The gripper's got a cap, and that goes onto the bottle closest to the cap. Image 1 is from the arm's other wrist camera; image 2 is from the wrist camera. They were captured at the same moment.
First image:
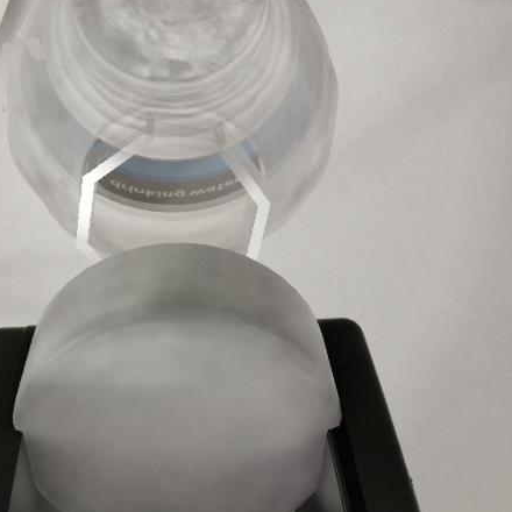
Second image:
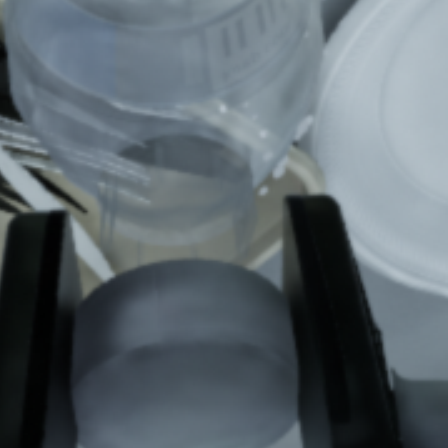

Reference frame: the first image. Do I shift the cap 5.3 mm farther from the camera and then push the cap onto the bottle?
No. That move goes the wrong way. Move the cap 5.3 mm closer to the camera. Then push it straight on.
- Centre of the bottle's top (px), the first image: (173, 224)
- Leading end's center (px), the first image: (177, 366)
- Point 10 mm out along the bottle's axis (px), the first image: (173, 266)
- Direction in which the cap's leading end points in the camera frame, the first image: [0.08, -0.51, 0.86]
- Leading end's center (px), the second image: (181, 329)
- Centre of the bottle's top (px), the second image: (177, 235)
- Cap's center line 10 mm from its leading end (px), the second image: (186, 398)
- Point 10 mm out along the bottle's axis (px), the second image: (181, 288)
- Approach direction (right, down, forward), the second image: [-0.11, -0.62, 0.78]
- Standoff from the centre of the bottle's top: 20.9 mm
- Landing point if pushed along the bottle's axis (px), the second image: (174, 211)
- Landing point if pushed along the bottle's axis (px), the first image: (177, 262)

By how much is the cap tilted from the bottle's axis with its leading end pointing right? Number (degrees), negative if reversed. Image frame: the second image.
0

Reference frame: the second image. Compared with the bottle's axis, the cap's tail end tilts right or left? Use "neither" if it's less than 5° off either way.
neither
